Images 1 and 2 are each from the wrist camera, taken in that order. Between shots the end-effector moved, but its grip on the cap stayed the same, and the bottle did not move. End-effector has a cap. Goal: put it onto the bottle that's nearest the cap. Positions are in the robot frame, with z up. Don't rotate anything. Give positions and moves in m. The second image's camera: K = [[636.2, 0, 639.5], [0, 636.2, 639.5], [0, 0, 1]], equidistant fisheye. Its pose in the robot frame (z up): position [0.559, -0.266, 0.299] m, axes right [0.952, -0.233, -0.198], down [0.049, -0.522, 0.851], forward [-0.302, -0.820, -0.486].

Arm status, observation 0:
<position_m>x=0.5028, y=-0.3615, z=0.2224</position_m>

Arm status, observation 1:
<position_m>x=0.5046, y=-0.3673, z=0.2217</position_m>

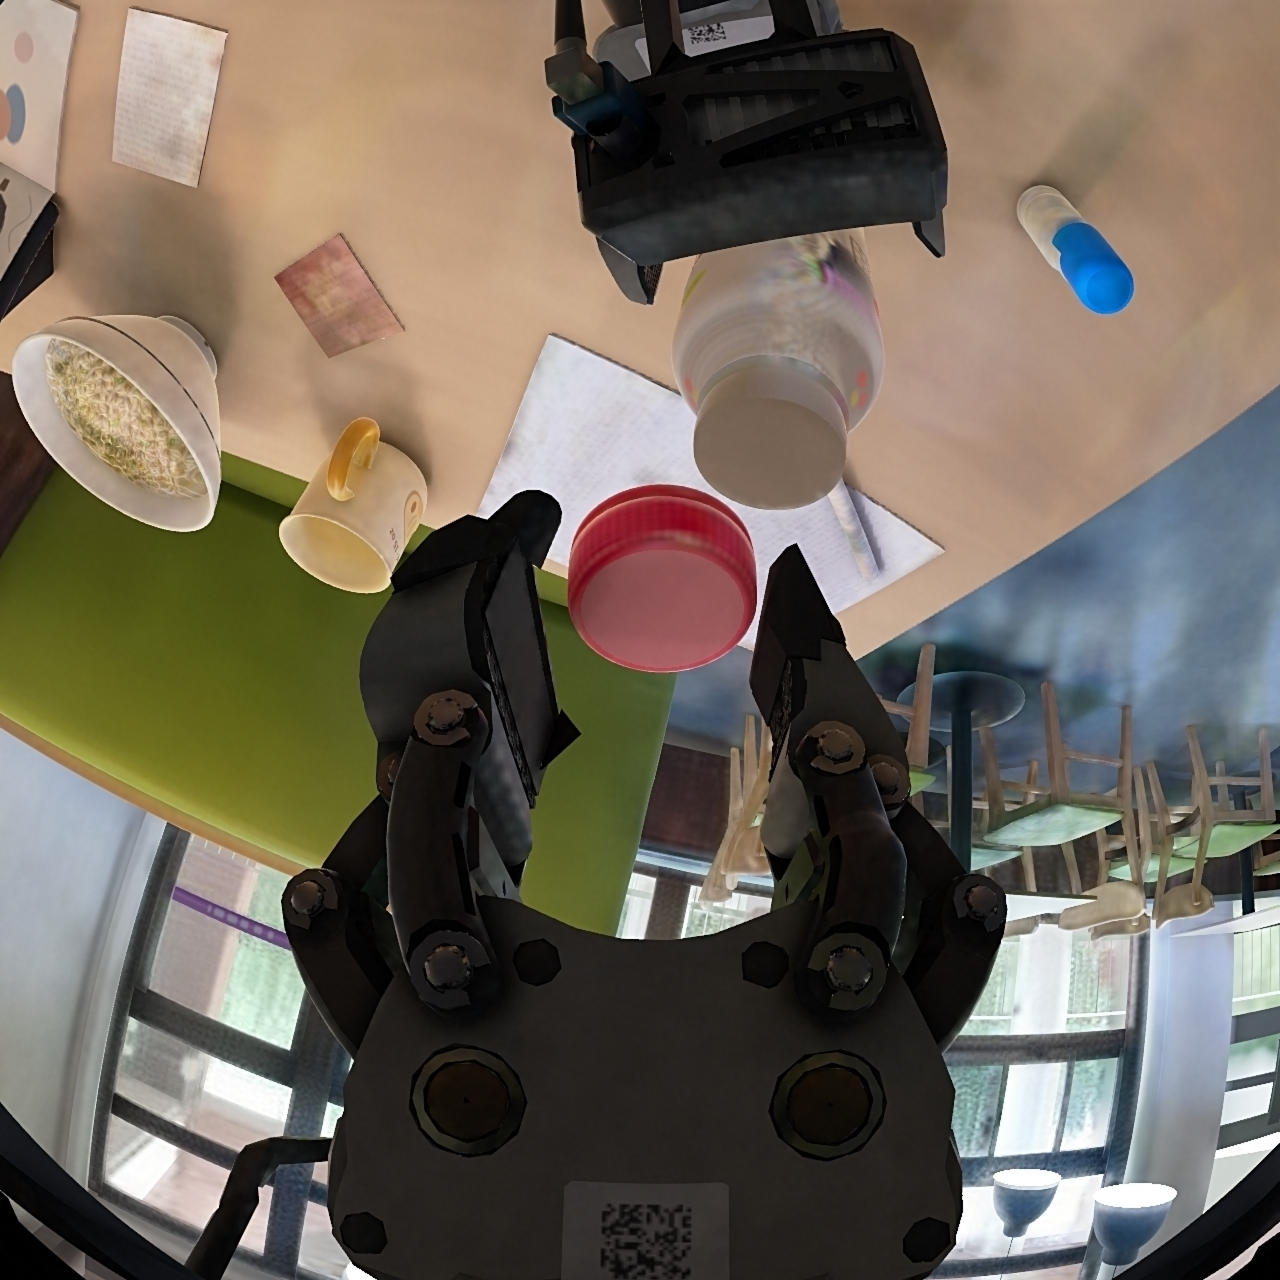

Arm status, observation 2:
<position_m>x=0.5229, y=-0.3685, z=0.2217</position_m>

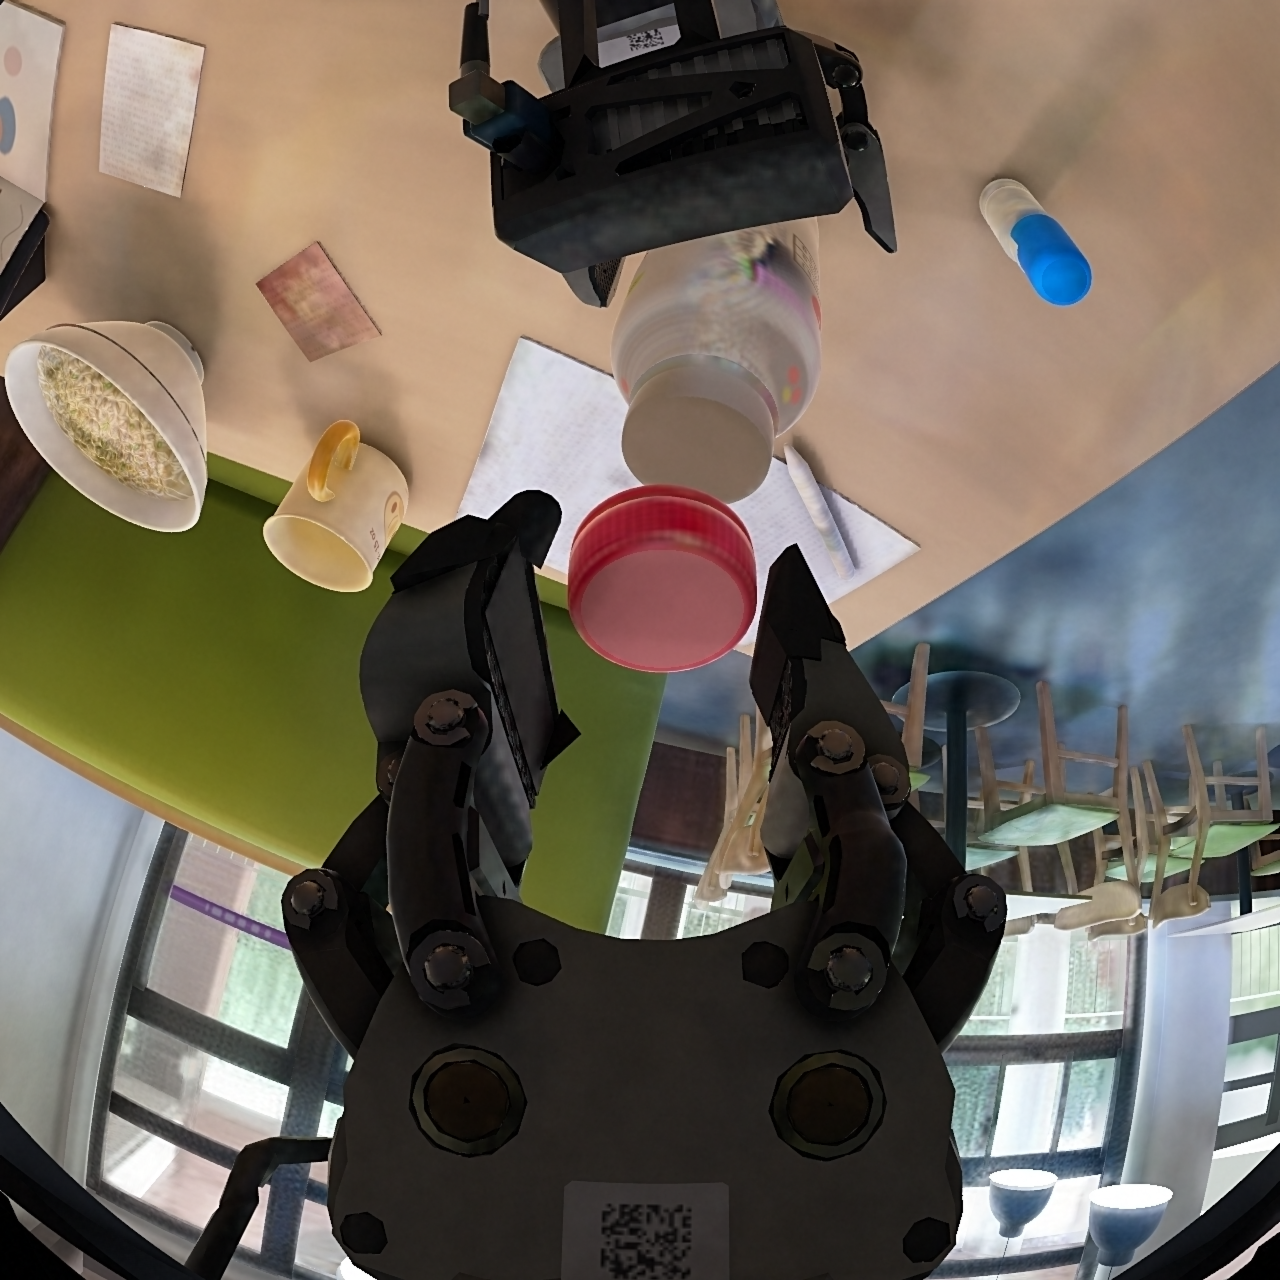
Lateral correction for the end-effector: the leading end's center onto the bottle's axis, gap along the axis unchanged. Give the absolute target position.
x=0.5270, y=-0.3635, z=0.2217
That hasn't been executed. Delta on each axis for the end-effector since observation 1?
x=0.0183, y=-0.0012, z=0.0000
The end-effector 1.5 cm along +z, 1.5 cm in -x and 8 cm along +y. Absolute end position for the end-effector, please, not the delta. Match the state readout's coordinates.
x=0.5079, y=-0.2885, z=0.2367
